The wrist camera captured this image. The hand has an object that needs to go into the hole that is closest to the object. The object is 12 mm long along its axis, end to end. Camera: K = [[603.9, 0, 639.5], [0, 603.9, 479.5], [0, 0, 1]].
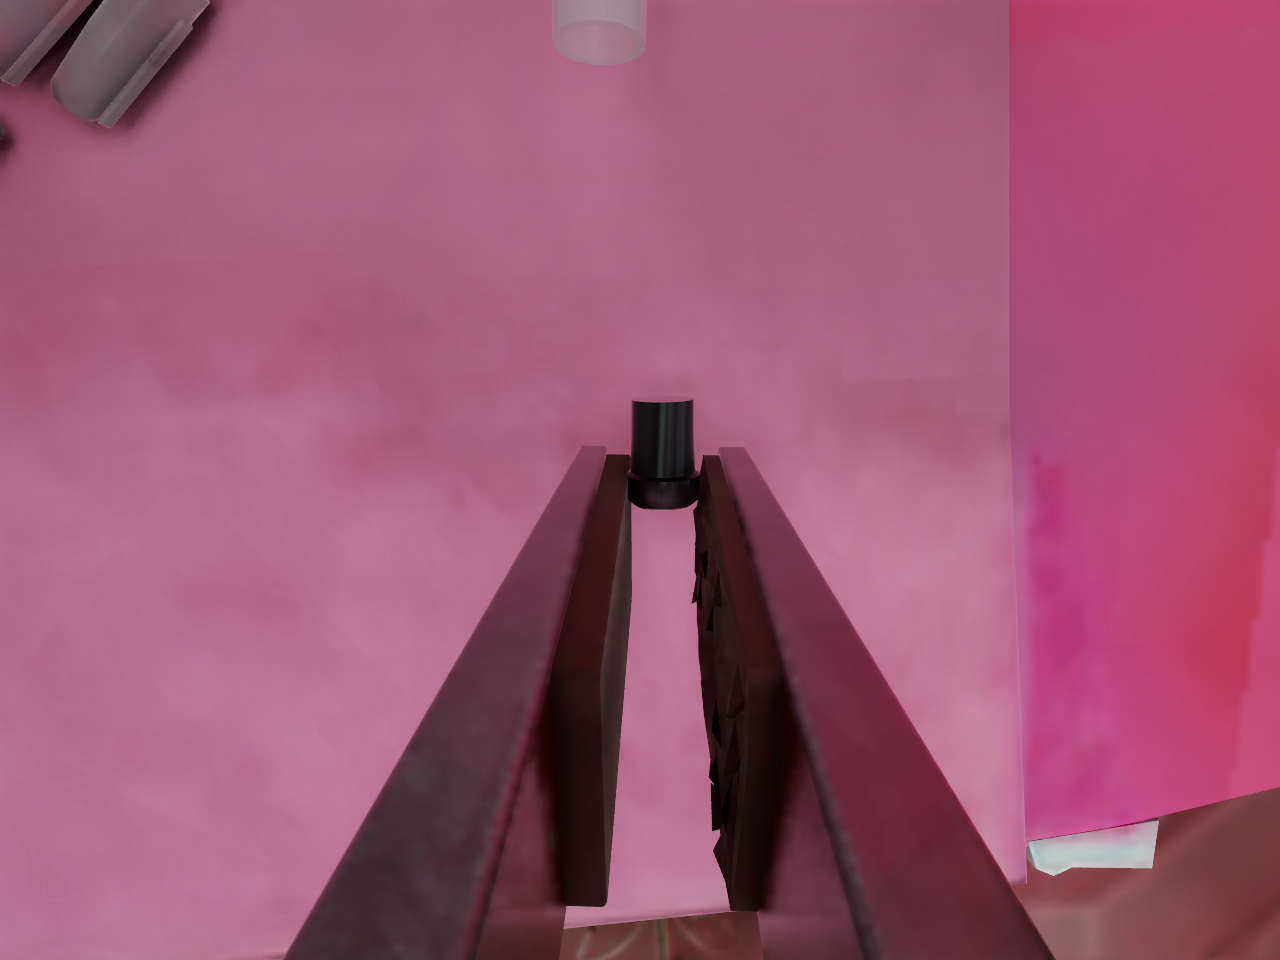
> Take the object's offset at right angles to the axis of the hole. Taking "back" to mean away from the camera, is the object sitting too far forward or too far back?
too far forward
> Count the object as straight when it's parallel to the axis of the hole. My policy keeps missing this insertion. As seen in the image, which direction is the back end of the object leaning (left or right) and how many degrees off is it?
Right, 2 degrees
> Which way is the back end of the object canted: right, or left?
It's canted right.
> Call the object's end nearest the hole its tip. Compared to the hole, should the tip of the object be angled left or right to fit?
Right.
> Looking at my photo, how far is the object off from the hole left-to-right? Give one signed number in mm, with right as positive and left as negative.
+7.3 mm
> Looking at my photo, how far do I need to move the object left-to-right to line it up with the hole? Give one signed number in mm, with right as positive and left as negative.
-7.3 mm
